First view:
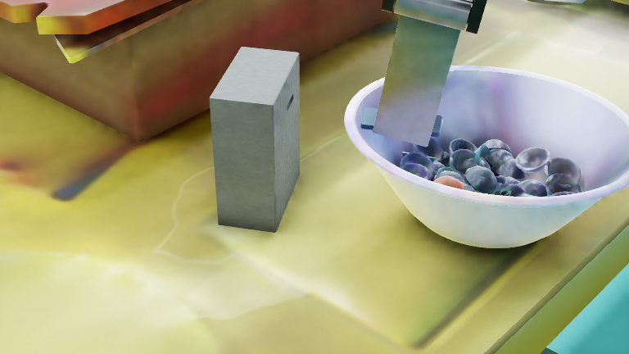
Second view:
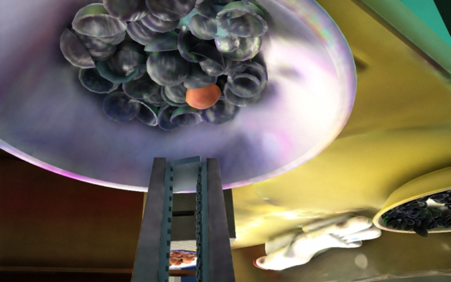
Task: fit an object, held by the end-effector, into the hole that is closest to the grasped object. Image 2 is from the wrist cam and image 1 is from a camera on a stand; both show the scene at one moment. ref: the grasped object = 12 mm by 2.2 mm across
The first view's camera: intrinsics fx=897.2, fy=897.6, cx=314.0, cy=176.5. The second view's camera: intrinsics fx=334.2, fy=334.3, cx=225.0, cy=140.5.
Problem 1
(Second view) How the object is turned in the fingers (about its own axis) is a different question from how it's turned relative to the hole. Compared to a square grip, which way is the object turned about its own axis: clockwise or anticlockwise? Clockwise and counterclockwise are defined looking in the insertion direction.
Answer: Anticlockwise
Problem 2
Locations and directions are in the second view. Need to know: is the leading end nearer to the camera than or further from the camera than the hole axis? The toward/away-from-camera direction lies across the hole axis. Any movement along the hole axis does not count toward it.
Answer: Further
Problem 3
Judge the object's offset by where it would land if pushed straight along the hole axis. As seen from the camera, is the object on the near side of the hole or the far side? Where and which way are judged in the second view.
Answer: far
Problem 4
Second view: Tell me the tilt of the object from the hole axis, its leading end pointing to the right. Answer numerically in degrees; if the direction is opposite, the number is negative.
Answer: -1
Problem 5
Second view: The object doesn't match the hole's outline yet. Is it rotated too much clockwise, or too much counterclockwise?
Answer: It's rotated too much counterclockwise.
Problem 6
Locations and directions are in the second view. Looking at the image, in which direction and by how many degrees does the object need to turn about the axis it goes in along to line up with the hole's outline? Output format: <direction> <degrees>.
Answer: clockwise 11
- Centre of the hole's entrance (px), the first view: (290, 102)
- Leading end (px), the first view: (362, 117)
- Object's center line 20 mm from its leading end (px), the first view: (408, 122)
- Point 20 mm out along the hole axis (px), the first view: (335, 107)
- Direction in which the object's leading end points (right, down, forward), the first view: [-0.97, -0.12, 0.20]
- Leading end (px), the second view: (183, 188)
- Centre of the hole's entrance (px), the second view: (183, 213)
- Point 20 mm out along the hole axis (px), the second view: (183, 202)
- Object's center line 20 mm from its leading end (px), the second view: (185, 173)
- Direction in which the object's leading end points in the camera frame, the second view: [-0.14, 0.45, 0.88]
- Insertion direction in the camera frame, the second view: [-0.12, 0.46, 0.88]
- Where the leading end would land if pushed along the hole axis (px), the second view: (183, 207)
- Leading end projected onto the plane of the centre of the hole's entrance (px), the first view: (290, 109)
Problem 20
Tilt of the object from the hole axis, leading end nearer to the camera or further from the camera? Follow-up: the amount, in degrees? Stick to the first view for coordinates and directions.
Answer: Further, 2 degrees
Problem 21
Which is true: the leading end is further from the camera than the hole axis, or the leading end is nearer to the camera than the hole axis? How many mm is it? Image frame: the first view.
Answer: Further, 1.5 mm
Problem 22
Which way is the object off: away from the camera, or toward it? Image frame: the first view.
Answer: away
